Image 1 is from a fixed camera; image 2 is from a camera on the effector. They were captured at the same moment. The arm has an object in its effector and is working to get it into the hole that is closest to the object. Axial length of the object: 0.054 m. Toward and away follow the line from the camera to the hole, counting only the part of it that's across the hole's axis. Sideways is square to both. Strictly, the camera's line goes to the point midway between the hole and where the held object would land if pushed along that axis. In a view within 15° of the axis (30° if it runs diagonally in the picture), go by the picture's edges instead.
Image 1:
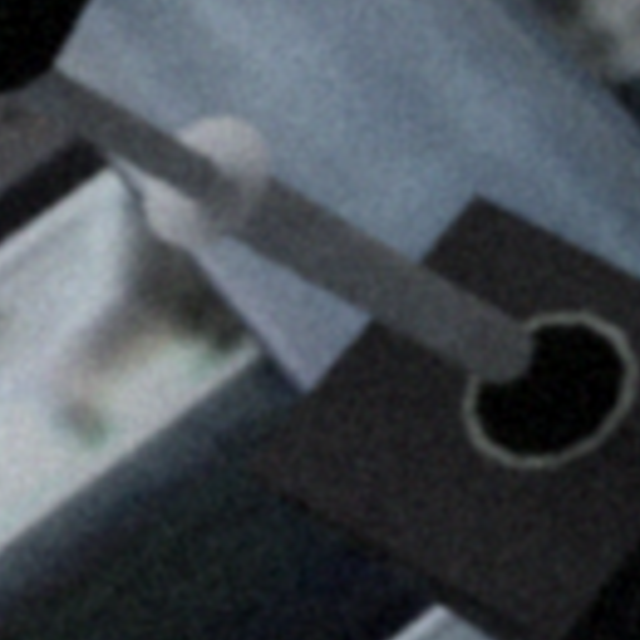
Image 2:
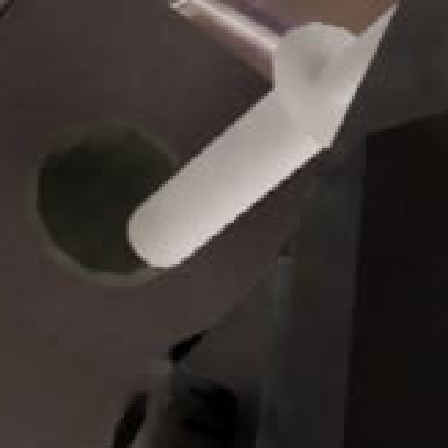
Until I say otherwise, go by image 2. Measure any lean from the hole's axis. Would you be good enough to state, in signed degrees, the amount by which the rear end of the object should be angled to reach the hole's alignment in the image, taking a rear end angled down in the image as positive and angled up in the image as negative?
+6.7°

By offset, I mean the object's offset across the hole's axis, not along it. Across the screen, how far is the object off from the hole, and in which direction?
3.3 mm to the right

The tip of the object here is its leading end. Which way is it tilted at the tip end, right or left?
left

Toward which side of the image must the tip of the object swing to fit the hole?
Right

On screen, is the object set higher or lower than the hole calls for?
lower

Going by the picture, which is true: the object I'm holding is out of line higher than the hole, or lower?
lower

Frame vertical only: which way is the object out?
Toward the bottom
